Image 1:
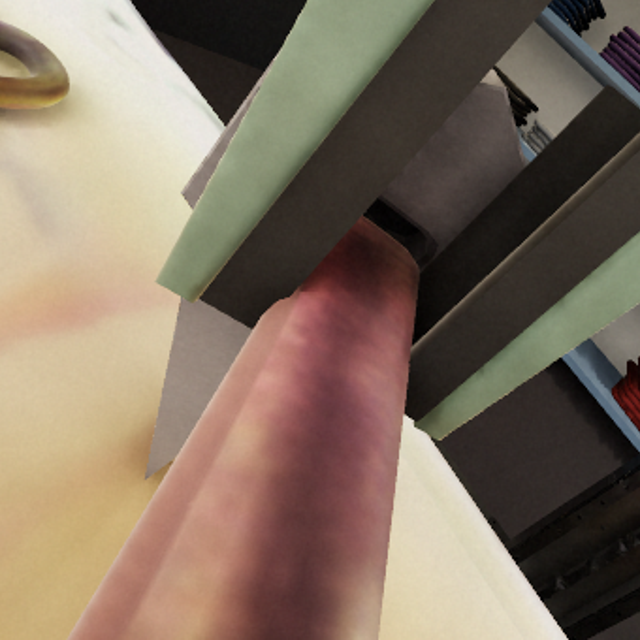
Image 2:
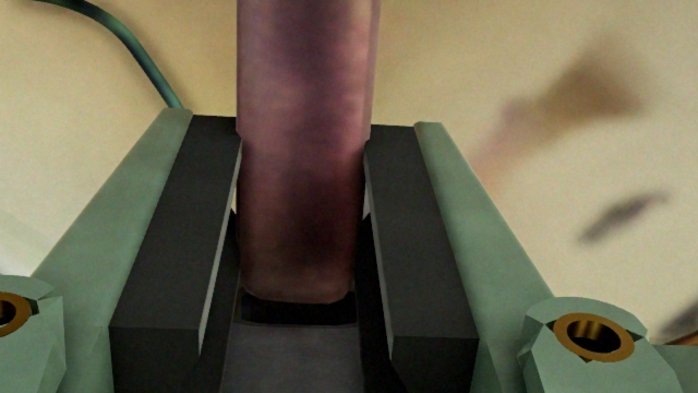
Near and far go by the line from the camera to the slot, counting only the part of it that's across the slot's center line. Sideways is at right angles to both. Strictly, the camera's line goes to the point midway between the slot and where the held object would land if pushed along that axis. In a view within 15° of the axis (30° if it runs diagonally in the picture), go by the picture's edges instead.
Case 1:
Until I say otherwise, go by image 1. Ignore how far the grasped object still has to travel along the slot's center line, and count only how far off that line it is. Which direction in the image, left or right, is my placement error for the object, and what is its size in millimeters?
Left, 0.7 mm
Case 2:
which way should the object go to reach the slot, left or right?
right
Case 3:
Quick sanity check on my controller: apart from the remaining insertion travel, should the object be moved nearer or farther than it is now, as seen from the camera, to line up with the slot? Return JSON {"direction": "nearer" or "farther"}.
{"direction": "nearer"}
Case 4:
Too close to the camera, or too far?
Too far.
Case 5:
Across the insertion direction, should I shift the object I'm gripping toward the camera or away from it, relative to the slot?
I should shift it toward the camera.
